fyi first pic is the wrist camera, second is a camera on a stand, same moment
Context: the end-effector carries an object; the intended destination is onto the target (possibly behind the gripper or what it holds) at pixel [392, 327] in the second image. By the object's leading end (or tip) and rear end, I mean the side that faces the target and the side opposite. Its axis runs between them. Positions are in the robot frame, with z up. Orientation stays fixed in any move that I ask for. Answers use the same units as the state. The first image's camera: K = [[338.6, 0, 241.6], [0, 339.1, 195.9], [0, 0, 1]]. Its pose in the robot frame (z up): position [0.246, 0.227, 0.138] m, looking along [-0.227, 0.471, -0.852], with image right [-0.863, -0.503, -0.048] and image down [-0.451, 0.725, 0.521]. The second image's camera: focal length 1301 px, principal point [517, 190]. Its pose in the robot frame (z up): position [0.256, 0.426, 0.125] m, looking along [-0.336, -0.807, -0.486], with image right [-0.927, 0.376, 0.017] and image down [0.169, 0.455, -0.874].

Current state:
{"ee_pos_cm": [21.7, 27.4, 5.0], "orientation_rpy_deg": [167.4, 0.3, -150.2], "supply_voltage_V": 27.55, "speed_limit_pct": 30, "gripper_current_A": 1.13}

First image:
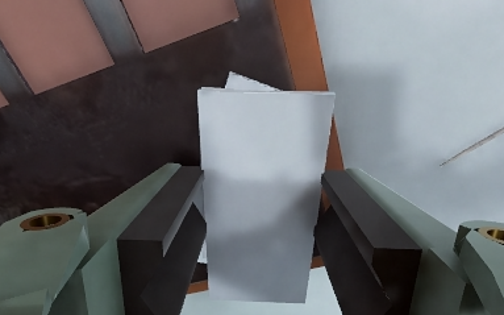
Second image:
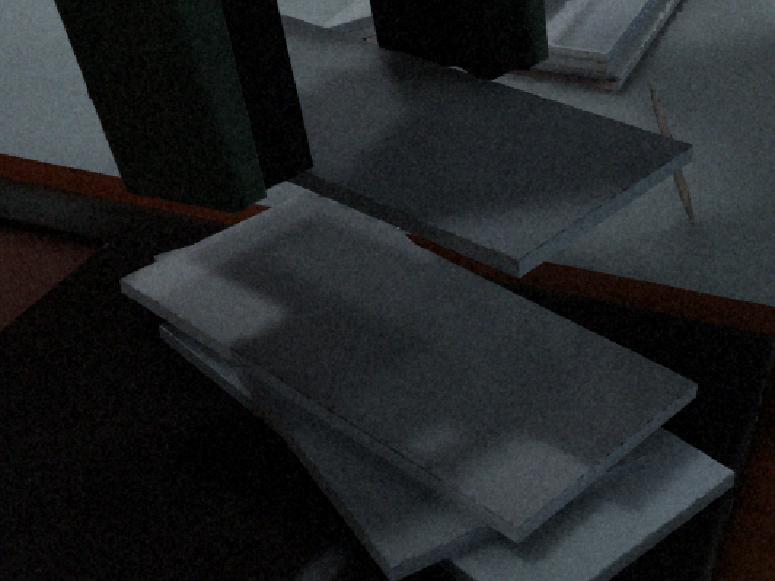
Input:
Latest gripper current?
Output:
1.13 A
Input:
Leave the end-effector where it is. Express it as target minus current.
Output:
[0.0, 0.0, 0.0]
